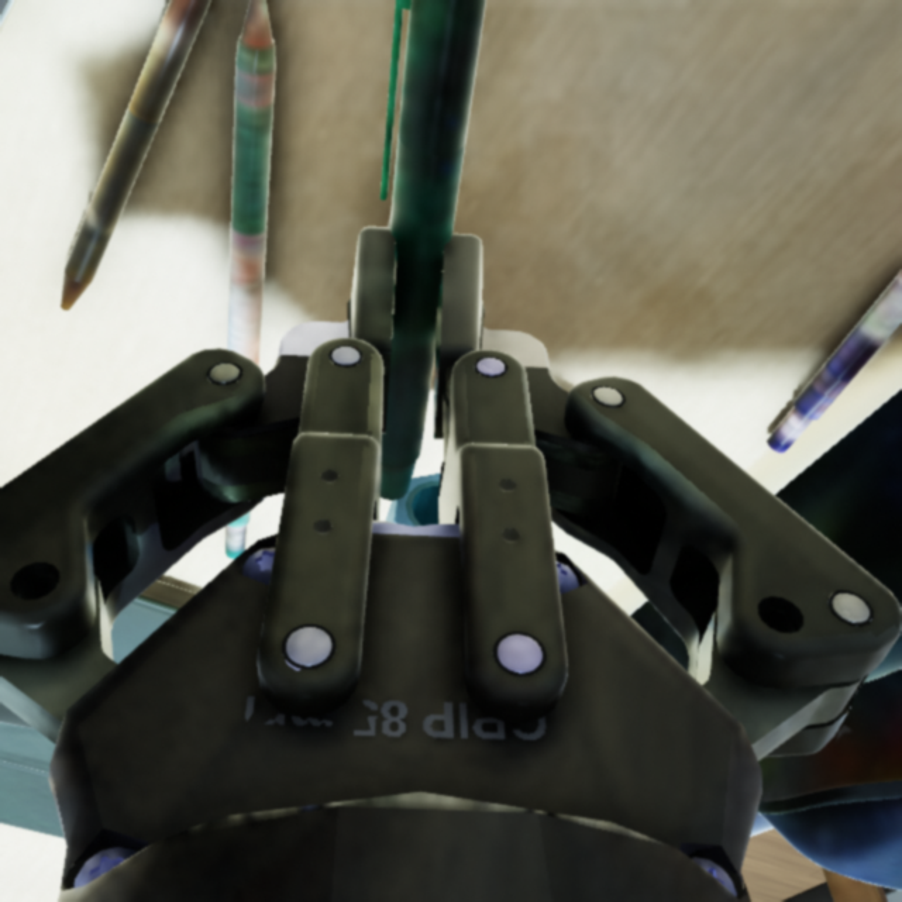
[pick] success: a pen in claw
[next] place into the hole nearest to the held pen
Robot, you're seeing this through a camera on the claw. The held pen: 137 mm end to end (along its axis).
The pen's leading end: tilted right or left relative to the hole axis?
right
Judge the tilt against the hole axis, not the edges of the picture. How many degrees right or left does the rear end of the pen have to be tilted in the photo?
7° right.
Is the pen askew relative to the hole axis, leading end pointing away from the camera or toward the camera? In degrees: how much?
away, 6°
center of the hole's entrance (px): (445, 511)
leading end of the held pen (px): (391, 486)
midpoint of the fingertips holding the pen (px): (413, 277)
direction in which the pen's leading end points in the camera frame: [-0.12, 0.66, 0.74]
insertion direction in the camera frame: [-0.26, 0.69, 0.67]
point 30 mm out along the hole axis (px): (479, 426)
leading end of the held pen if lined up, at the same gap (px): (450, 497)
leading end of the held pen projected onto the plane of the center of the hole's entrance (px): (386, 500)
